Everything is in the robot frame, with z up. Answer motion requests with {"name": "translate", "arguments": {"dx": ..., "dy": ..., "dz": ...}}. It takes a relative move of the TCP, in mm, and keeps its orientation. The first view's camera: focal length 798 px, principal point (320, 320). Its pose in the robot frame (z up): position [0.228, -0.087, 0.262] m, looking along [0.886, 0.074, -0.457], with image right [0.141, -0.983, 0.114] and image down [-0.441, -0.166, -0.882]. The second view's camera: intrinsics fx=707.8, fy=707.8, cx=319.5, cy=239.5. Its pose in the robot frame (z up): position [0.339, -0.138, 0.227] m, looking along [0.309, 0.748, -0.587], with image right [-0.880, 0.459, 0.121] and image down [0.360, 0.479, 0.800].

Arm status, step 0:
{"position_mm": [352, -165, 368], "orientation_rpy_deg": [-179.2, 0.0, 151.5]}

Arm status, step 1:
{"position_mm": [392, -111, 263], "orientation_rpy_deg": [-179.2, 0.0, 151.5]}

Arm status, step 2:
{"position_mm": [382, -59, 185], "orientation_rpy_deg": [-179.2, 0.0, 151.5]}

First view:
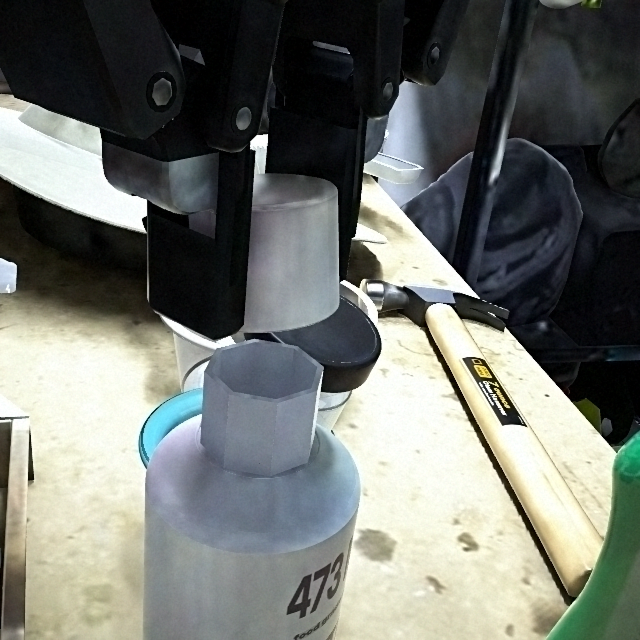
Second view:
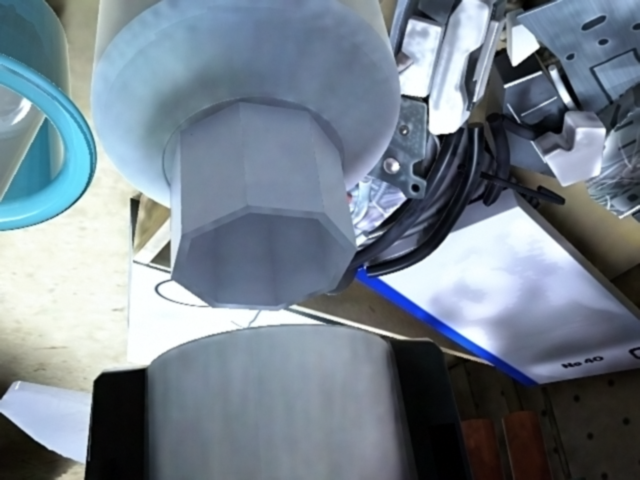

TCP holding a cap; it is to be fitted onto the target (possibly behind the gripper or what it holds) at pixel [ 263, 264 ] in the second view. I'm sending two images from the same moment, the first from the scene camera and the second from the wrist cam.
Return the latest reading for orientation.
[-179.2, 0.0, 151.5]
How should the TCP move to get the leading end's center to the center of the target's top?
{"name": "translate", "arguments": {"dx": -1, "dy": -2, "dz": -15}}
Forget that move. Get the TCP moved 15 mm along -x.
{"name": "translate", "arguments": {"dx": -15, "dy": 0, "dz": 0}}
